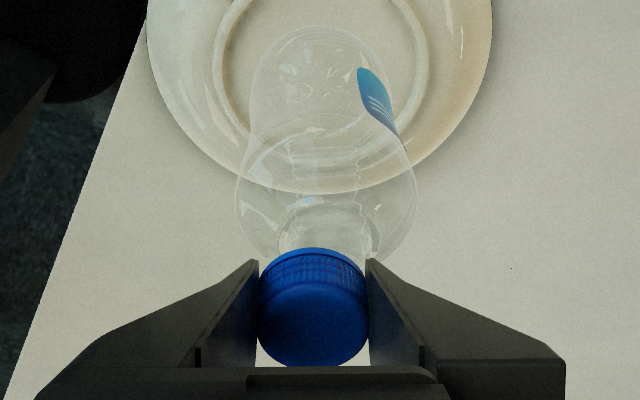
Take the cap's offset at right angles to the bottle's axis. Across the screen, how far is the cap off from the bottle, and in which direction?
6 mm to the left

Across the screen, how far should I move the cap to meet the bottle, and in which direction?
6 mm to the right

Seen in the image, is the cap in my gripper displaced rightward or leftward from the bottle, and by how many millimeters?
Leftward, 6 mm

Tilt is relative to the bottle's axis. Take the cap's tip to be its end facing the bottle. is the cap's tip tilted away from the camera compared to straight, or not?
yes

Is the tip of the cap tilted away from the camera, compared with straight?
Yes
